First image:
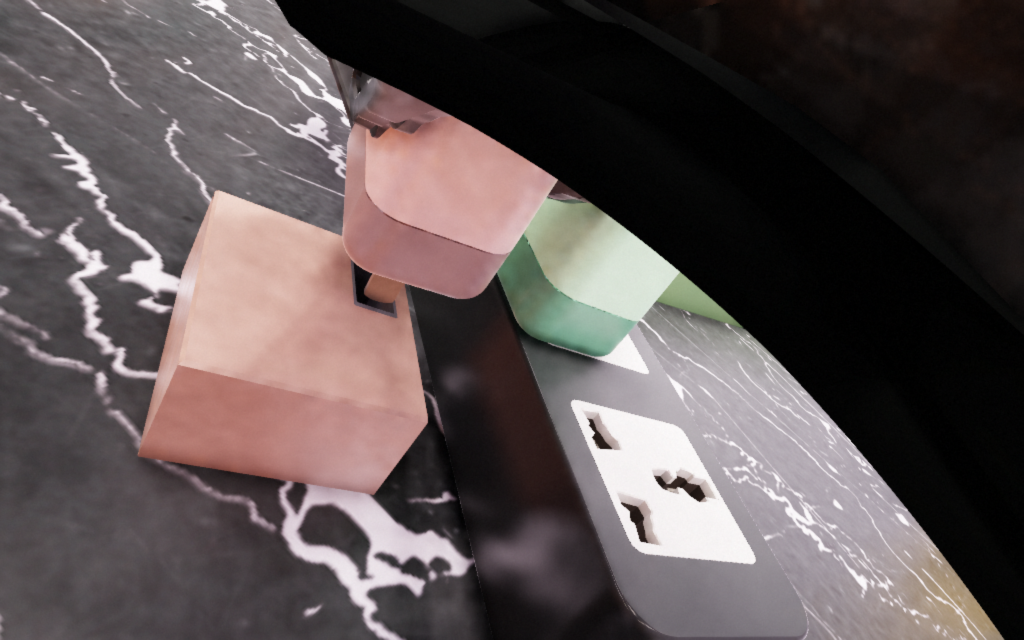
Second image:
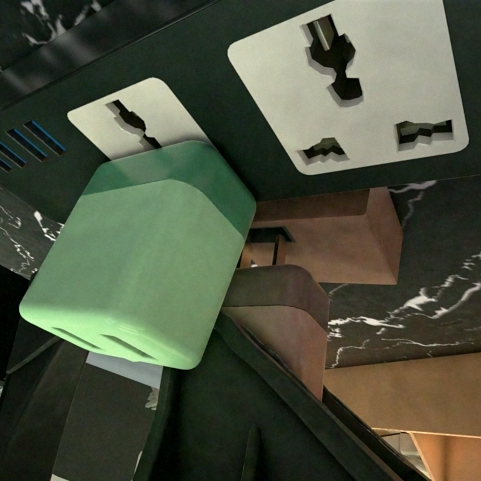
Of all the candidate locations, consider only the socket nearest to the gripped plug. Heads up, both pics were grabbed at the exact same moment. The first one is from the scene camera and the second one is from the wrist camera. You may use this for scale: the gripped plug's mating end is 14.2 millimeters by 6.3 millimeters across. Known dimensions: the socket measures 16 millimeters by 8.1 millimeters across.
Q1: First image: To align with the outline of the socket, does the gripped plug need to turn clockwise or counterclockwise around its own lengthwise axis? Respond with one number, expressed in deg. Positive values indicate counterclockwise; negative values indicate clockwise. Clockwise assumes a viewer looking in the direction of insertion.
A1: 2
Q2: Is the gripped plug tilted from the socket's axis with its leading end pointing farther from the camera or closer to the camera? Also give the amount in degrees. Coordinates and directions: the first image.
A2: 7° farther
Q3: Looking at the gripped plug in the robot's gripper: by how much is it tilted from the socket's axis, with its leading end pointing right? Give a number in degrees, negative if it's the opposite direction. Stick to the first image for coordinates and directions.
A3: 2
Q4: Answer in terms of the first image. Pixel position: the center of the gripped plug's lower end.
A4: [376, 277]
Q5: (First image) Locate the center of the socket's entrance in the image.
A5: [373, 283]
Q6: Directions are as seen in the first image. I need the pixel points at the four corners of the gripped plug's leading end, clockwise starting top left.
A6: [362, 251], [390, 260], [391, 306], [361, 297]
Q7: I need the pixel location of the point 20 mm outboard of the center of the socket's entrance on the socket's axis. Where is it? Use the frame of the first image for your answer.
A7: [418, 207]
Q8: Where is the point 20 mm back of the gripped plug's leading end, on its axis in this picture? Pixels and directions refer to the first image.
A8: [416, 205]
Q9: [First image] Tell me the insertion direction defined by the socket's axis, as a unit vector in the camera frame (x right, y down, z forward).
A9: [-0.54, 0.71, 0.46]
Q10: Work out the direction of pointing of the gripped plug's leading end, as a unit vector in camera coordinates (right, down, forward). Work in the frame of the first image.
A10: [-0.50, 0.65, 0.57]
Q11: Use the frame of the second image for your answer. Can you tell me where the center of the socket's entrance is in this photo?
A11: [265, 235]
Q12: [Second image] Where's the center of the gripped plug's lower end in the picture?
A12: [264, 239]
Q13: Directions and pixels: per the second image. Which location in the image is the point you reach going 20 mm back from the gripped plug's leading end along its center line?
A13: [256, 294]
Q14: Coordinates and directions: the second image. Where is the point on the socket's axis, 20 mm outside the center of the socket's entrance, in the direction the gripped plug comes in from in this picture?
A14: [249, 288]
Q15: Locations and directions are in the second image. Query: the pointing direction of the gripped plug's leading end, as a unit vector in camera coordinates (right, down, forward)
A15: [0.16, -0.86, 0.48]
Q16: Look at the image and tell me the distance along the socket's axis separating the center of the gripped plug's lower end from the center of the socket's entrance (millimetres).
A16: 1.6
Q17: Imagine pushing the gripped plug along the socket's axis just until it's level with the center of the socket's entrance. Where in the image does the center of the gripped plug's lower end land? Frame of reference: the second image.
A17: [265, 235]
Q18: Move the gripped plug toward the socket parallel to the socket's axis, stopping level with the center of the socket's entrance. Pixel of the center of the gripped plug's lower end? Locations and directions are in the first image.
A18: [373, 283]
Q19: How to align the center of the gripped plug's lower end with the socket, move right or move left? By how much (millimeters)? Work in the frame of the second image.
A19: 0.0 mm
